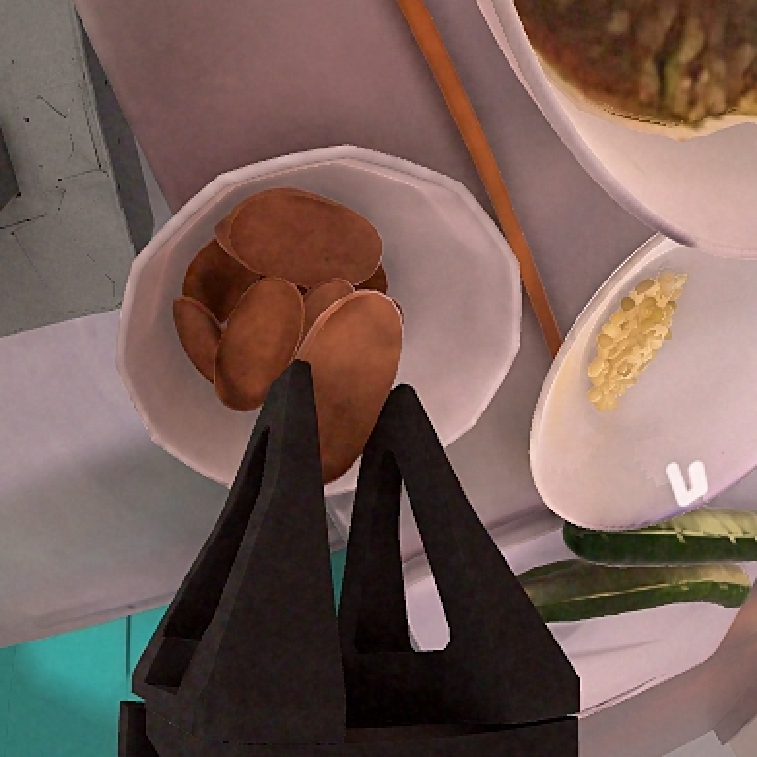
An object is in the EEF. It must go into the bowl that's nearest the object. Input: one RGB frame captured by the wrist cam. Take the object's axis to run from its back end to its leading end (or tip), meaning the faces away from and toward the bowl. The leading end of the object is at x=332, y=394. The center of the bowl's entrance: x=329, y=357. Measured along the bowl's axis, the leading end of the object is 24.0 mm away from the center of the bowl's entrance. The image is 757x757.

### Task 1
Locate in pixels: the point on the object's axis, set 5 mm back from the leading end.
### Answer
x=337, y=404
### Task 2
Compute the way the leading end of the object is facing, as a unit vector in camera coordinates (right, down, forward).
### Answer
[-0.31, -0.43, 0.85]
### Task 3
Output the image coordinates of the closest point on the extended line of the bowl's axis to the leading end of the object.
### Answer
x=345, y=412
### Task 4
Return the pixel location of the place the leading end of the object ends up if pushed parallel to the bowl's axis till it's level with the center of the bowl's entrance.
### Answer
x=317, y=339
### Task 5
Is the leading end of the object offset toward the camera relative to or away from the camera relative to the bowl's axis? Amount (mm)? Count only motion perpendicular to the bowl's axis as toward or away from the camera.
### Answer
toward, 6.7 mm
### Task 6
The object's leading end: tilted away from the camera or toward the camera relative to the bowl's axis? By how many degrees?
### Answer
away, 10°
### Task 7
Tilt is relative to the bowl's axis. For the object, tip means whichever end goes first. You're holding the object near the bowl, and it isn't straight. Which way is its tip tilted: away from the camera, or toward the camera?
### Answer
away
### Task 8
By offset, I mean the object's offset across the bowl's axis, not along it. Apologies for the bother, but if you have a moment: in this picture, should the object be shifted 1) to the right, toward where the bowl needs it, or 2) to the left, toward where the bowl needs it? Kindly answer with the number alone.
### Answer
1
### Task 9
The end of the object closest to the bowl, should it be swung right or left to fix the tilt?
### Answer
It should be swung right.
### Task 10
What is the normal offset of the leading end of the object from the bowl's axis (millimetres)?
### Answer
7.0 mm
